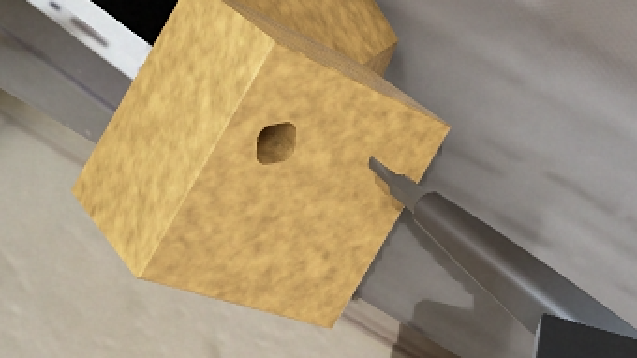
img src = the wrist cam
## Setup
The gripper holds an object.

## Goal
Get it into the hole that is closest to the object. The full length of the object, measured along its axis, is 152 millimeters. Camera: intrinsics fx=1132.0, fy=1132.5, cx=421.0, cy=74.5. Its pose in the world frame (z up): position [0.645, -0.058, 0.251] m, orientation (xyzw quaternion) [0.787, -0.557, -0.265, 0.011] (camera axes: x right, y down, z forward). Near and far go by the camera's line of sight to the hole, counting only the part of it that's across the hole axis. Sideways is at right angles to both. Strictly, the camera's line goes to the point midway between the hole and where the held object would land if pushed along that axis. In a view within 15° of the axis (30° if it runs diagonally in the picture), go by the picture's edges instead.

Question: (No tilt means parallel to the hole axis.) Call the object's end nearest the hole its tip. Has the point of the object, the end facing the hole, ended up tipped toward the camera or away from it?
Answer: Toward the camera
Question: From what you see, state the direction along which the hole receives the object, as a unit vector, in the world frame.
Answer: [-0.12, 0.85, -0.52]
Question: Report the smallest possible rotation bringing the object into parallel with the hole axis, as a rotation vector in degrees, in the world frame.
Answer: [-9, 3, 7]
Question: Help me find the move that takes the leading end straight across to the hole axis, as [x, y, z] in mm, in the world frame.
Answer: [-9.3, 0.1, 2.4]
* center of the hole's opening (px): (276, 143)
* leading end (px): (369, 161)
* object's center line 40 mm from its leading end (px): (534, 294)
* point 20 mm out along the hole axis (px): (328, 189)
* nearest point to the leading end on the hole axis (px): (351, 210)
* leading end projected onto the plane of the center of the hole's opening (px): (291, 98)
